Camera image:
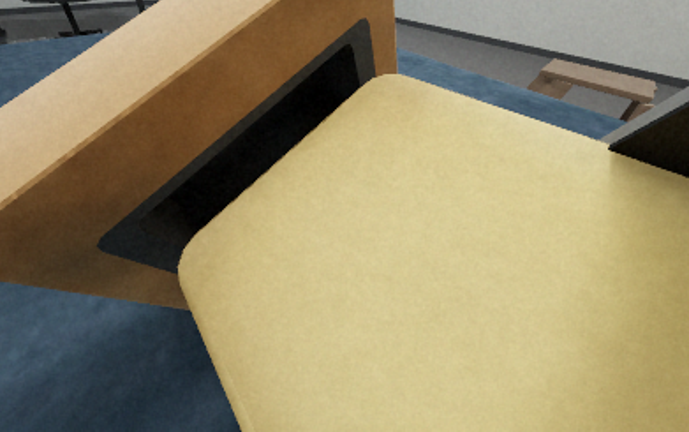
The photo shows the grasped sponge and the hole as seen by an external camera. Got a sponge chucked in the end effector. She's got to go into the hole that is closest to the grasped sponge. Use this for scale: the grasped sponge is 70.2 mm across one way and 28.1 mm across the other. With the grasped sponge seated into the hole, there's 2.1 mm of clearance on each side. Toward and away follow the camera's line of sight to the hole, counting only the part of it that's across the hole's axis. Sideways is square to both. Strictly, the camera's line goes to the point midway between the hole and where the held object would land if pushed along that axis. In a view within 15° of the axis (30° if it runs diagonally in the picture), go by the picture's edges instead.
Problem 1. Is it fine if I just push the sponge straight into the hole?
Not yet. Turn the sponge 2 degrees counterclockwise, as seen from its tail end. Then push it straight in.
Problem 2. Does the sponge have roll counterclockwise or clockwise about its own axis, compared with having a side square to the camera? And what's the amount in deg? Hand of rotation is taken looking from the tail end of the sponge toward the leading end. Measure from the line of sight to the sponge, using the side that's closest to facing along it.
Clockwise, 11 degrees
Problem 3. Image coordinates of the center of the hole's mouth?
[277, 156]
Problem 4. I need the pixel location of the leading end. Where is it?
[304, 178]
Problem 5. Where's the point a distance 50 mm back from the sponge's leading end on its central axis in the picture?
[497, 343]
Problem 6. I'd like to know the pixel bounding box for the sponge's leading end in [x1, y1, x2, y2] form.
[177, 72, 382, 277]
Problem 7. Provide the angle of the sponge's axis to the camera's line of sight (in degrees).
55 degrees
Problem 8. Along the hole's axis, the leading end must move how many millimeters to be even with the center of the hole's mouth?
12.4 mm
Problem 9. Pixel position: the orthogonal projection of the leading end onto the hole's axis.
[302, 179]
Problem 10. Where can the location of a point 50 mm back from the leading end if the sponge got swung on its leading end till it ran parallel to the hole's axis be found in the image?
[492, 347]
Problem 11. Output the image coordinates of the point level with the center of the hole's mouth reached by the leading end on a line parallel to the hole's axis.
[278, 156]
